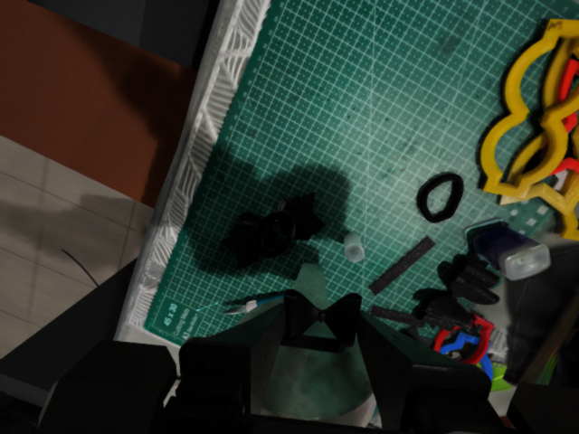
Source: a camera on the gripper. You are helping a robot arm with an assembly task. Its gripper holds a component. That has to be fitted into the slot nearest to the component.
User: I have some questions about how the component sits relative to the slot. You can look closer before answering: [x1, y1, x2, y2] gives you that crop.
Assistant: [200, 220, 400, 420]
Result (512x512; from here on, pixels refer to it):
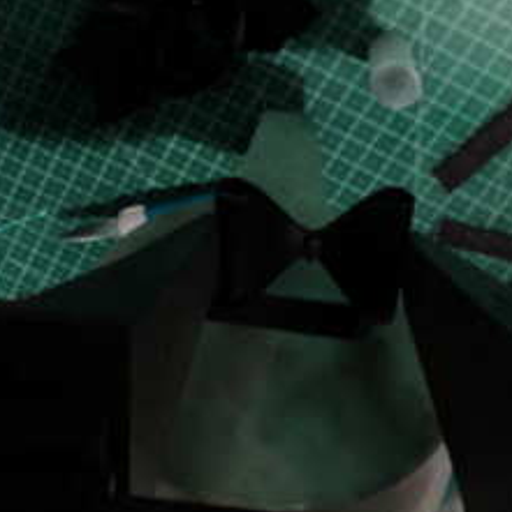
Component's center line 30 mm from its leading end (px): [313, 203]
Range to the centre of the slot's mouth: 19.9 cm
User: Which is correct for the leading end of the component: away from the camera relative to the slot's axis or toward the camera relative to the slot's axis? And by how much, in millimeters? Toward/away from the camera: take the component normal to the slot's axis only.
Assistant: Toward, 0.2 mm
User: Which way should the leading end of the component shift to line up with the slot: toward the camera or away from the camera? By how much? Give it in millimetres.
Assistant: Away, 0.2 mm
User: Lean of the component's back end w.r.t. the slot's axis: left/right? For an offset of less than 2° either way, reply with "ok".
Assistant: ok
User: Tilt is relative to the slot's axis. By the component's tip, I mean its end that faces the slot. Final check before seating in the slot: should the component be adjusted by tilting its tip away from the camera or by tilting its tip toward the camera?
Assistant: It should be adjusted by tilting its tip 4° away from the camera.
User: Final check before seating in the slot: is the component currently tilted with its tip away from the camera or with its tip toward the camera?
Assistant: It is tilted with its tip 4° toward the camera.
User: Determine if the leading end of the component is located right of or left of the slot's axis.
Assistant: Right
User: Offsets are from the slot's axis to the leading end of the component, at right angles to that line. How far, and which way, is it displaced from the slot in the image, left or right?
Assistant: 9.7 mm right
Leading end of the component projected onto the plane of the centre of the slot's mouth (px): [303, 316]
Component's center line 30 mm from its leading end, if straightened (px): [313, 208]
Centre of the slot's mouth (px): [266, 311]
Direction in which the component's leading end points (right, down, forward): [-0.04, 0.96, 0.27]
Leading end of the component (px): [304, 307]
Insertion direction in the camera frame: [-0.03, 0.94, 0.33]
